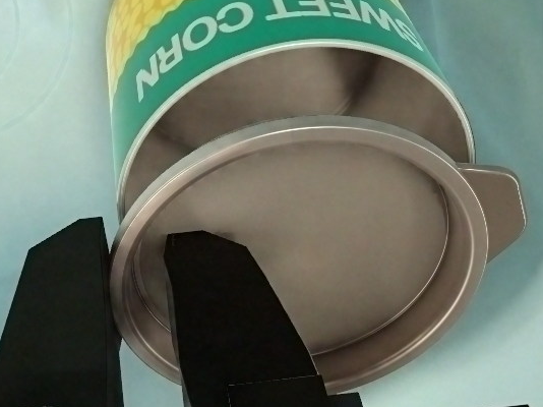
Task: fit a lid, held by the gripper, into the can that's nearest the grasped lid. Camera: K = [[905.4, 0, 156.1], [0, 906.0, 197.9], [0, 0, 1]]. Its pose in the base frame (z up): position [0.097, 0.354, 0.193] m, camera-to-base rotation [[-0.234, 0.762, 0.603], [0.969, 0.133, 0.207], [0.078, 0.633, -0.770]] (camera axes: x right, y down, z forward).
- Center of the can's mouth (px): (296, 198)
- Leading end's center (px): (288, 246)
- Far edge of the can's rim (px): (327, 310)
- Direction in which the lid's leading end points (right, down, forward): [-0.07, -0.63, 0.78]
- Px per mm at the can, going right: 6.1
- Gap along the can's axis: 3 mm
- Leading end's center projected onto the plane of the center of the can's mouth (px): (285, 236)
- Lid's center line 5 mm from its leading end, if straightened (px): (294, 267)
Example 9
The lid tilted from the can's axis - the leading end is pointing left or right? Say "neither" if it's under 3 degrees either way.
neither
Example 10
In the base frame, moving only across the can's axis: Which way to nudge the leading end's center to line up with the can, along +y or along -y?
-y
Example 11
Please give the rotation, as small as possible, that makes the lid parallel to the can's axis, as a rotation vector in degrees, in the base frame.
[-1, 0, 0]
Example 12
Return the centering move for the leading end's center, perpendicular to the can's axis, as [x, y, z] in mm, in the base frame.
[-8.4, -0.9, 0.0]
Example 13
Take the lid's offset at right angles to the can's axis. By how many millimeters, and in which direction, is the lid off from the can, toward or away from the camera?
8 mm away from the camera
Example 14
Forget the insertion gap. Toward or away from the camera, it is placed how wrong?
Too far away from the camera
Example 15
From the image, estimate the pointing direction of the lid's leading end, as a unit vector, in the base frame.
[0.01, 0.01, -1.00]
